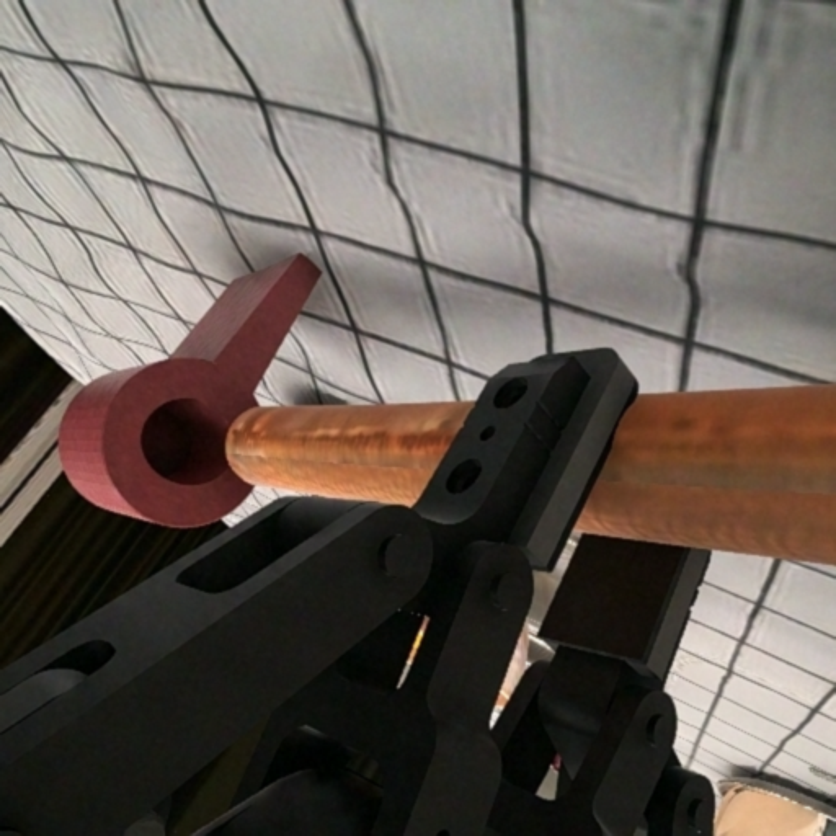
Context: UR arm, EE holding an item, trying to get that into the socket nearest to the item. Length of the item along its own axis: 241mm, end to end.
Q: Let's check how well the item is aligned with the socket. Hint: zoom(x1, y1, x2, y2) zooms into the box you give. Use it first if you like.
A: zoom(120, 250, 490, 620)
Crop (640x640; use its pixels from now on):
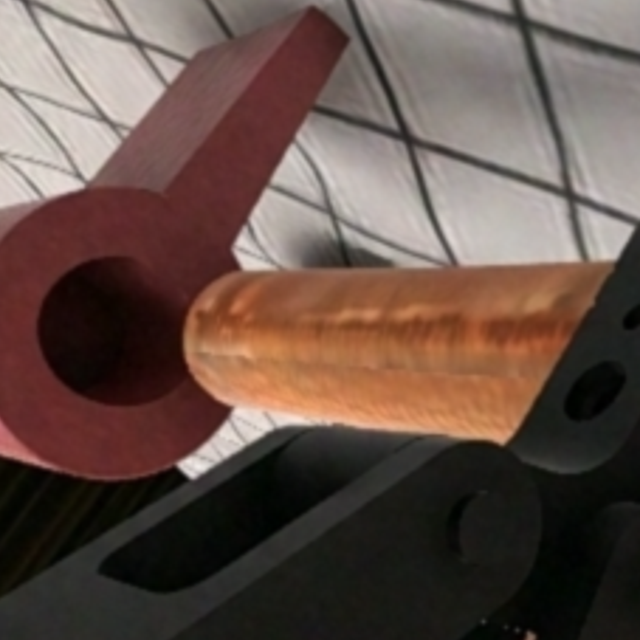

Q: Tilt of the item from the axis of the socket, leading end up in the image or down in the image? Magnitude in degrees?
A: up, 1°

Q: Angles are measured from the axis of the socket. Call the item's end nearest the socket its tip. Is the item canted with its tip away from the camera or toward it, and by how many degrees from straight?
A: Tip toward the camera, 3°

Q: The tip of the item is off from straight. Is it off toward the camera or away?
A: toward

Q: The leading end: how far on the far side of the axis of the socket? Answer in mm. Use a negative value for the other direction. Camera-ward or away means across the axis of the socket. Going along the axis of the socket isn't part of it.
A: 19

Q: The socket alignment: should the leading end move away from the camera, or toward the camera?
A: toward

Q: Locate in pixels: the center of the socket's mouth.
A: (122, 332)

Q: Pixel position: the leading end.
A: (249, 339)

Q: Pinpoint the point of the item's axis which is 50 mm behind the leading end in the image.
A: (413, 347)

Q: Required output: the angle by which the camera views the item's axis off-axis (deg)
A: 27°

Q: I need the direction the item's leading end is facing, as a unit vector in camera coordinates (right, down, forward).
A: [-0.62, 0.00, 0.79]

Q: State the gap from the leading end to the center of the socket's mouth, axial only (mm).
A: 8 mm

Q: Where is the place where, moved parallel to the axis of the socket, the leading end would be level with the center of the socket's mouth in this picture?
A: (229, 338)

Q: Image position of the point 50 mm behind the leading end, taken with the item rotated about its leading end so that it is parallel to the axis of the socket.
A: (398, 342)

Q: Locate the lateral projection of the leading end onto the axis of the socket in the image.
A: (140, 332)
